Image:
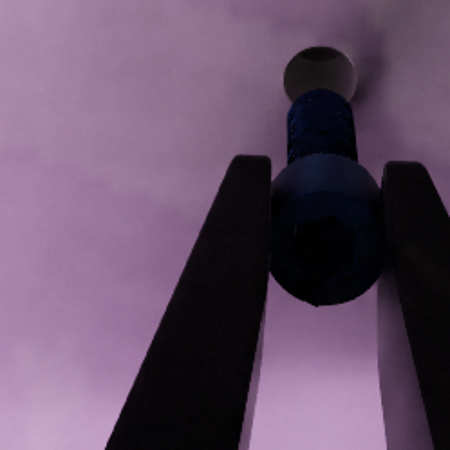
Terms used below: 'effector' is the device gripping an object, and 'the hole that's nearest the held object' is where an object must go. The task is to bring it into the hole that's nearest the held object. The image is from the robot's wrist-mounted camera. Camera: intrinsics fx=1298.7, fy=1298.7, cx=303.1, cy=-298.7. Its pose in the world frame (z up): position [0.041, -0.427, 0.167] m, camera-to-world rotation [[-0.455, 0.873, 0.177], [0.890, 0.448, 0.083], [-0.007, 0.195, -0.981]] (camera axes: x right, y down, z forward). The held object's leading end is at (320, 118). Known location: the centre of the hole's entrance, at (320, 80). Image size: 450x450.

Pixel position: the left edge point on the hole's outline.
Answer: (284, 81)
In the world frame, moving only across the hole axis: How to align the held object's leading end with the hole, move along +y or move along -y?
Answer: -y
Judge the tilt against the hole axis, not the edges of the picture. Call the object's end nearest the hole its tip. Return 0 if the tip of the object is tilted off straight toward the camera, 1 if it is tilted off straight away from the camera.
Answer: 1
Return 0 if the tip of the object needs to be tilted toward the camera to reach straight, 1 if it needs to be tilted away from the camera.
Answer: 0
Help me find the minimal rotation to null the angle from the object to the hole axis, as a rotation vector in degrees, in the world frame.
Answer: [-1, 3, 0]
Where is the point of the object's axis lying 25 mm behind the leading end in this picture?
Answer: (323, 229)
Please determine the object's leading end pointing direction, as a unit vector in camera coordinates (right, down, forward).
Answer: [0.00, -0.14, 0.99]
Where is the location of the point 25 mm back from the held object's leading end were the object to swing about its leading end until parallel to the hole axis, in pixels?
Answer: (321, 241)
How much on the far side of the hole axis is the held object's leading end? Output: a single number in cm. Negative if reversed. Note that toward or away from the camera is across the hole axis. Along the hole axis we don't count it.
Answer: +0.30
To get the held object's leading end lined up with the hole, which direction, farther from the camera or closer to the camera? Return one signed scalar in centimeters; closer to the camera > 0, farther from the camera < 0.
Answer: +0.30
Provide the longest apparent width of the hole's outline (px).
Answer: 72 px
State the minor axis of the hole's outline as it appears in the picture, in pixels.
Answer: 66 px
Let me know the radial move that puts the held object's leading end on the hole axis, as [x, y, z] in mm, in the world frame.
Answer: [-2.7, -1.3, 0.0]
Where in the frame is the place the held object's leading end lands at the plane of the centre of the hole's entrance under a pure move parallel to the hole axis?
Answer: (319, 102)
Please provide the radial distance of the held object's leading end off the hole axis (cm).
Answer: 0.30 cm
